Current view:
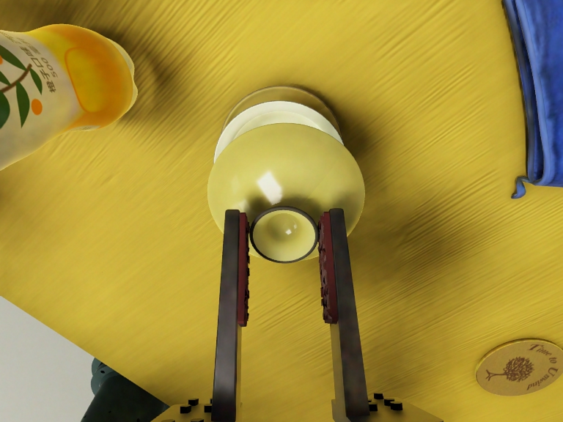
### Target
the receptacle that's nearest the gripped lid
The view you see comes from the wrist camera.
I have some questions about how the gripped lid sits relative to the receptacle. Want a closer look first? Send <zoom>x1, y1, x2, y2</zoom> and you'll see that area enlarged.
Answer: <zoom>140, 60, 430, 350</zoom>
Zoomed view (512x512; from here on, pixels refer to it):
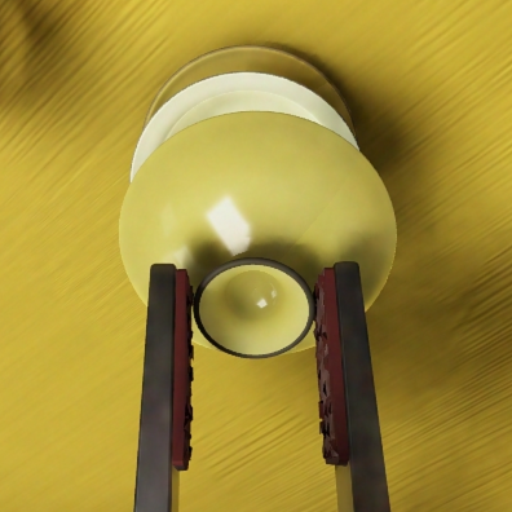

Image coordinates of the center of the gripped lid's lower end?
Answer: (256, 246)

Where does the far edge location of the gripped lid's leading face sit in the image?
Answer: (245, 352)

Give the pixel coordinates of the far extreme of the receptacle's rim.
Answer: (238, 292)

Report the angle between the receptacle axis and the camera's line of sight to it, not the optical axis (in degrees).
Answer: 20

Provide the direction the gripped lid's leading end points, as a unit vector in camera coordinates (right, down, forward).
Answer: [0.03, -0.51, 0.86]

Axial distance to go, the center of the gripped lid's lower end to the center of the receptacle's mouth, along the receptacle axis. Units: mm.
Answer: 65.5 mm

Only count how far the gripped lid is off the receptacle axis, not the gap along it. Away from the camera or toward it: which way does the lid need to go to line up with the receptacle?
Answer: away

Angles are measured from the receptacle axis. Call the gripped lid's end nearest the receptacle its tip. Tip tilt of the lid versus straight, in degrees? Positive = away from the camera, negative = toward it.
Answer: -3°

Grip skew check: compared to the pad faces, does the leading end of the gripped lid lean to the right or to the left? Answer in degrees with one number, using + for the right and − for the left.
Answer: 4

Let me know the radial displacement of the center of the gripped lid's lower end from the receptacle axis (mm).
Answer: 10.7
